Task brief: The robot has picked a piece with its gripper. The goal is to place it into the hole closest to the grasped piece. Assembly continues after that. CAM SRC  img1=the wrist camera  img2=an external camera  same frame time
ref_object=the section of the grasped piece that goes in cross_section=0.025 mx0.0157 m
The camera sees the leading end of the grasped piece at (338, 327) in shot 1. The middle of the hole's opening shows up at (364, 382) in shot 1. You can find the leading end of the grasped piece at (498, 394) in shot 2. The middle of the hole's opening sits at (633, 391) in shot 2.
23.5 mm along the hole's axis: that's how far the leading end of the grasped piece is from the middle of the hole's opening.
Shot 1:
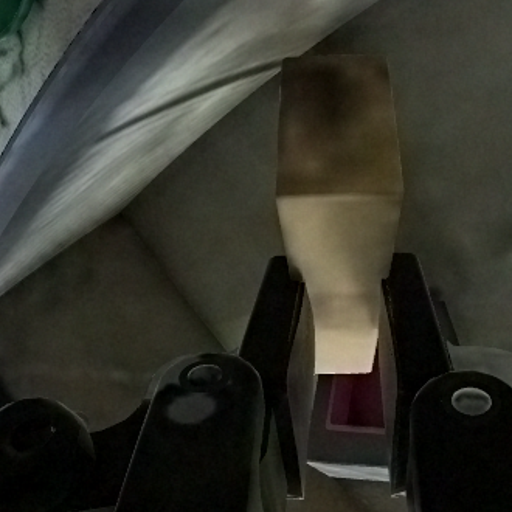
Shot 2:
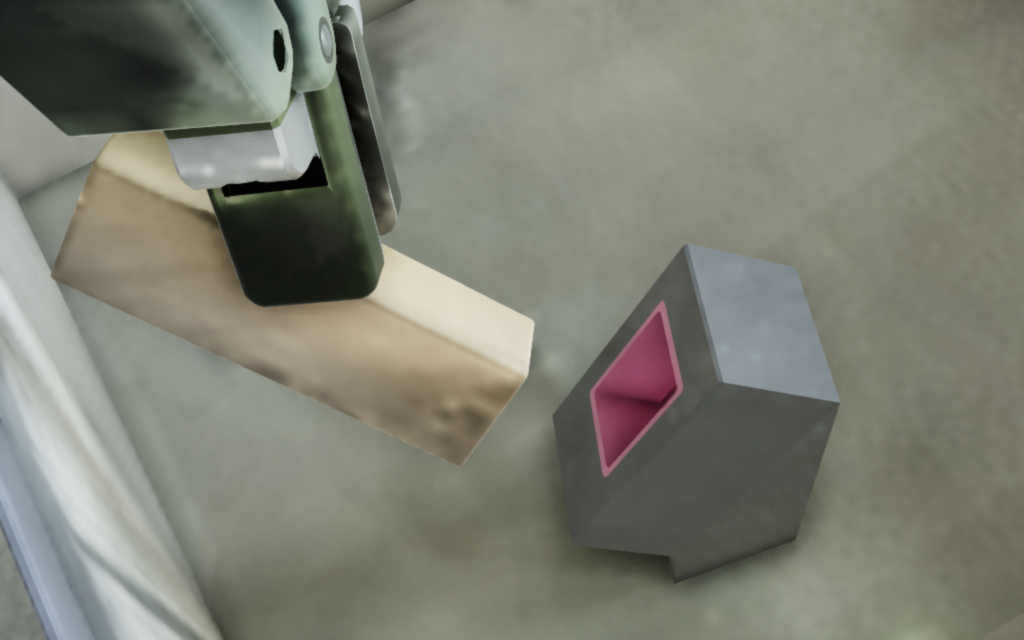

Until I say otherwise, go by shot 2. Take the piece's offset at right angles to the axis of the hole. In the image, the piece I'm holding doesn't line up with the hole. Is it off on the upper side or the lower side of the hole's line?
lower
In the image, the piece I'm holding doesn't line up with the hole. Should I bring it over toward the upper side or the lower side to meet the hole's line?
upper
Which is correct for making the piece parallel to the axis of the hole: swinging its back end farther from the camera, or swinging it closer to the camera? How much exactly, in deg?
8° closer
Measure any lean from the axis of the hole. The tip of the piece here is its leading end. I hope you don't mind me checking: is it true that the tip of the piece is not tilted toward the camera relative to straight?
No
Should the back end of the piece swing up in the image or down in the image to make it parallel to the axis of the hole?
Down
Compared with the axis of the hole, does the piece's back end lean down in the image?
No
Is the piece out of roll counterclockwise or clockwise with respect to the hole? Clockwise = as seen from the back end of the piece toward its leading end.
Counterclockwise
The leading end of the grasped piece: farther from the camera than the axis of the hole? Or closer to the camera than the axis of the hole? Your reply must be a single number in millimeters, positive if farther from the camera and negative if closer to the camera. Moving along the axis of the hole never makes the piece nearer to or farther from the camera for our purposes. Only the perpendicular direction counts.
4
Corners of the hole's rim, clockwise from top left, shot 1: (342, 340), (398, 340), (388, 428), (329, 424)
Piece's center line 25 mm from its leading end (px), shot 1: (335, 284)
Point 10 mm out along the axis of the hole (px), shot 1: (354, 369)
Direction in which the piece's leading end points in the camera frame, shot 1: [0.01, 0.40, 0.92]
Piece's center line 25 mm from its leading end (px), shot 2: (368, 333)
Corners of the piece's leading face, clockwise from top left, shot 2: (536, 319), (530, 375), (461, 469), (470, 411)
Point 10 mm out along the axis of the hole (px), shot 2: (582, 382)
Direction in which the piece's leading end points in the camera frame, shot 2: [0.88, 0.43, 0.23]
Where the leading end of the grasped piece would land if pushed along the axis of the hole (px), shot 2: (618, 413)
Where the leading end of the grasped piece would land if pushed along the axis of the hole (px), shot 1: (363, 362)
